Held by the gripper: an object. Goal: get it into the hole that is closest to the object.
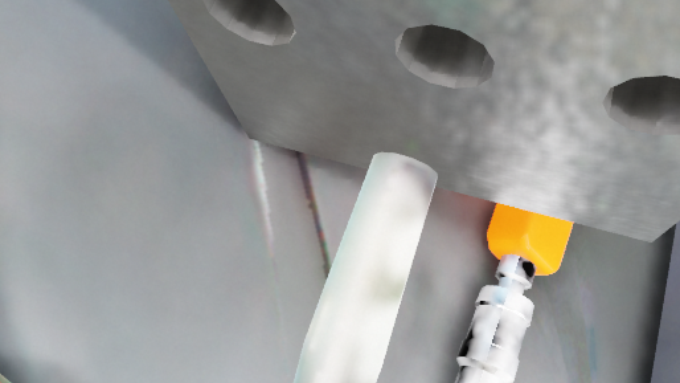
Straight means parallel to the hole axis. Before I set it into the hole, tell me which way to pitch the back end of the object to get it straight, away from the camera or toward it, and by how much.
Toward the camera by 4.7°
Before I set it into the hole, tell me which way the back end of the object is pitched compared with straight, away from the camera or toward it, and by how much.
Away from the camera by 4.7°
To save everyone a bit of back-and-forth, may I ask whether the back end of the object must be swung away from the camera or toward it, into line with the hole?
Toward
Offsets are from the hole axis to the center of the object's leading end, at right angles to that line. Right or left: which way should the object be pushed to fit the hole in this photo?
It should be pushed to the right.
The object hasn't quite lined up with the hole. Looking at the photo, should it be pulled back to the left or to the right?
It should be pulled back to the right.
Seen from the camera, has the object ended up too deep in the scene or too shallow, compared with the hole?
Too deep
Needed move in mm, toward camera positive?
3.4 mm
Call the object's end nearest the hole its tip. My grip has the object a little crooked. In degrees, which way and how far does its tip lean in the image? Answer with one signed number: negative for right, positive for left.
-1.7°
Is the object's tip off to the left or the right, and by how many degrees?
The right, 1.7°
